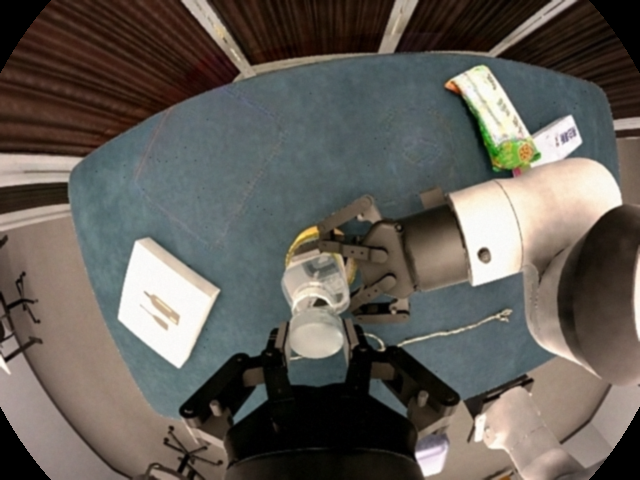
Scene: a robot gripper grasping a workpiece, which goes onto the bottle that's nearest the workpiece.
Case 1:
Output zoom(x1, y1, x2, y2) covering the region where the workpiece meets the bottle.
zoom(260, 260, 360, 360)
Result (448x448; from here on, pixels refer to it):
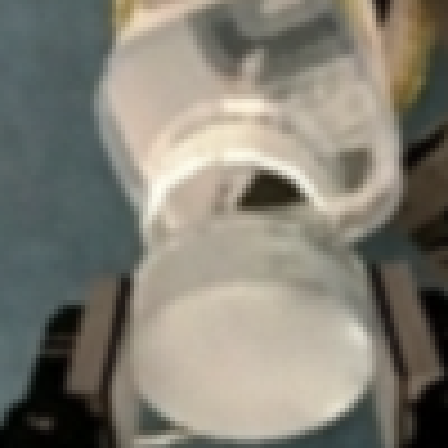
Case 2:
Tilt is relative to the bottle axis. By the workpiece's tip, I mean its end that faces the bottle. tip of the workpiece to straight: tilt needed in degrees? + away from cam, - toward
+14°
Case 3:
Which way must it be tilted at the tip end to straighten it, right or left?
right
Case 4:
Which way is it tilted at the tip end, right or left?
left
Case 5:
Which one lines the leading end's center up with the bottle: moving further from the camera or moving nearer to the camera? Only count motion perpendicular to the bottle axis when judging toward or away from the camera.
Nearer
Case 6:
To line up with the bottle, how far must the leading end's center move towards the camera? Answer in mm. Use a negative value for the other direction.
5.4
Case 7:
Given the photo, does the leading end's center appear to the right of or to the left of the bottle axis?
Right
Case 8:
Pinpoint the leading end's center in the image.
(250, 294)
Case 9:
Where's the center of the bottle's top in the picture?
(237, 239)
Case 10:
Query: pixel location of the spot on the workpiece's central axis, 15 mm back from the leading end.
(254, 358)
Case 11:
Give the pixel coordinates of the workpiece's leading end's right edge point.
(365, 297)
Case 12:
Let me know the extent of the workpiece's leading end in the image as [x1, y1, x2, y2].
[134, 208, 367, 368]
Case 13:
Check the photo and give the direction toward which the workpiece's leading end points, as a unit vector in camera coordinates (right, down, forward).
[-0.05, -0.44, 0.90]
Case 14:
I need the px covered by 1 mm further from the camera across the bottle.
4.8
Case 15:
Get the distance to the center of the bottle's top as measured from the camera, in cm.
20.3 cm
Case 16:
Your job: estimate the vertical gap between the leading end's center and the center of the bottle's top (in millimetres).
9.6 mm
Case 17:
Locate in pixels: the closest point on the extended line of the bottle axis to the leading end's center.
(234, 265)
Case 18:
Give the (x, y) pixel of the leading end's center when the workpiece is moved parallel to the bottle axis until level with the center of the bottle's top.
(253, 267)
